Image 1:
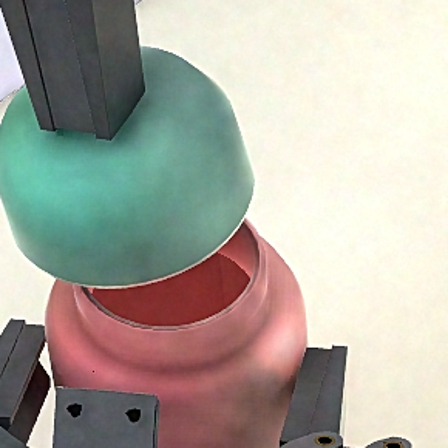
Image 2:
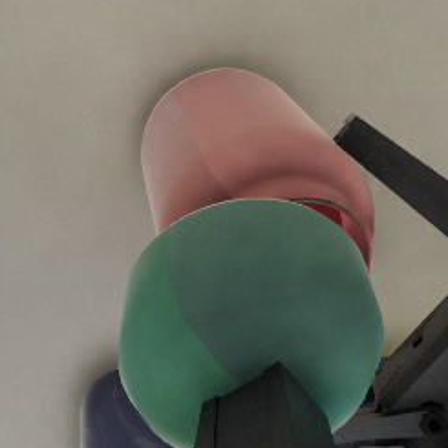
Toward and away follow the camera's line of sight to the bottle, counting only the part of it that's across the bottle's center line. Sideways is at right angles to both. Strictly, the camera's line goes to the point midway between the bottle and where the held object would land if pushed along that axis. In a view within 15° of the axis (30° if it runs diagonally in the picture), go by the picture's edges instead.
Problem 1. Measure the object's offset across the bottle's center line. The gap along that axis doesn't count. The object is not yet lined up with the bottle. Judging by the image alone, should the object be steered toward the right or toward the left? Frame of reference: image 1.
Toward the right
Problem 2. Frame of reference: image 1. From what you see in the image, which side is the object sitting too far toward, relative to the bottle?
The left
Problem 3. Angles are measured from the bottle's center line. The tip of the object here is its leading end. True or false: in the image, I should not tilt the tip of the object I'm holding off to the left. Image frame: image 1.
False
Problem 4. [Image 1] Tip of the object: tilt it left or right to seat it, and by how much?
Left by 8.3°
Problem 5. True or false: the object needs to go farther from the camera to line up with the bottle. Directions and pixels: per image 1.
False
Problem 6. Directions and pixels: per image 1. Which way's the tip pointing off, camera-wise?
Toward the camera.
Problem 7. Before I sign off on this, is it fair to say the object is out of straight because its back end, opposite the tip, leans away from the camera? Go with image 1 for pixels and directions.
Yes
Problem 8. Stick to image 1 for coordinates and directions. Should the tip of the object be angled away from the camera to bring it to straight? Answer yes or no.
yes
